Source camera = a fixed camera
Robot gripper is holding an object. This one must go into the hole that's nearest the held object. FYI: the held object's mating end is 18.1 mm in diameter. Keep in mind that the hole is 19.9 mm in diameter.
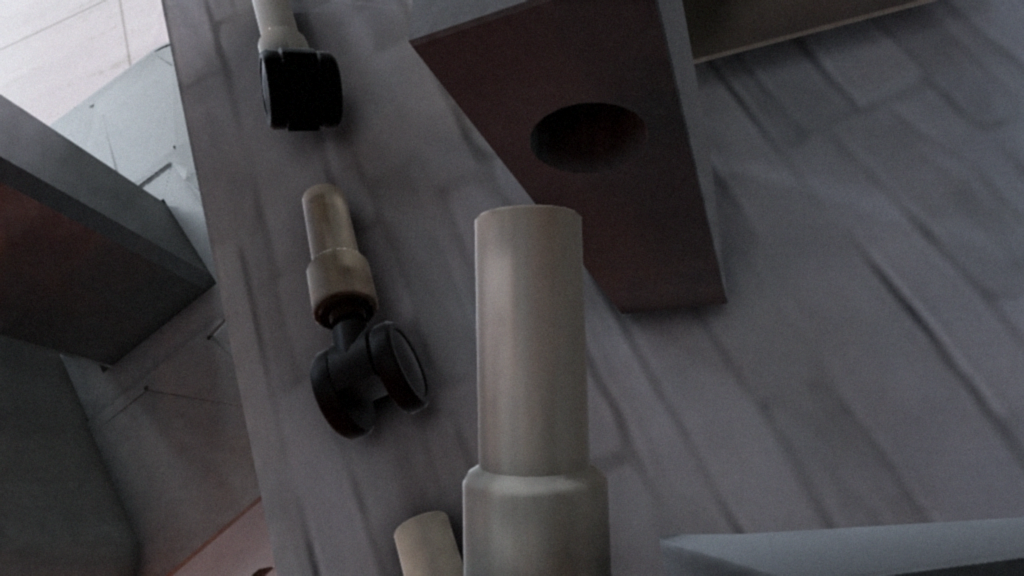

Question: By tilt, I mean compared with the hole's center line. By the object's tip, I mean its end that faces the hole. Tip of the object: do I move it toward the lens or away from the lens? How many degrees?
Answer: Away from the lens, 15°
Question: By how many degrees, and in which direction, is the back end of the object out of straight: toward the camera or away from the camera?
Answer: 15°, away from the camera
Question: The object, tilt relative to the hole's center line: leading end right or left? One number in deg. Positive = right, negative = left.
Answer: -1
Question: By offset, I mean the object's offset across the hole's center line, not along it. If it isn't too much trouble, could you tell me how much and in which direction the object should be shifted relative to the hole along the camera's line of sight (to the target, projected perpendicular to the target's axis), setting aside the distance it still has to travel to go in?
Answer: 7.6 mm away from the camera
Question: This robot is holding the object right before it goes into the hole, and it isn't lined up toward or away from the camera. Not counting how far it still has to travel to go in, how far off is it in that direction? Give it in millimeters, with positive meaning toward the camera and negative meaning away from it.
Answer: +7.6 mm
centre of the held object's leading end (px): [527, 217]
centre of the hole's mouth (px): [588, 141]
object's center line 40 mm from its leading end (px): [535, 495]
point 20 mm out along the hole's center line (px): [591, 247]
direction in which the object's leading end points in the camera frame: [-0.02, -0.99, 0.10]
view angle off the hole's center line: 55 degrees
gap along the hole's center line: 18.4 mm
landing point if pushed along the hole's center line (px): [529, 114]
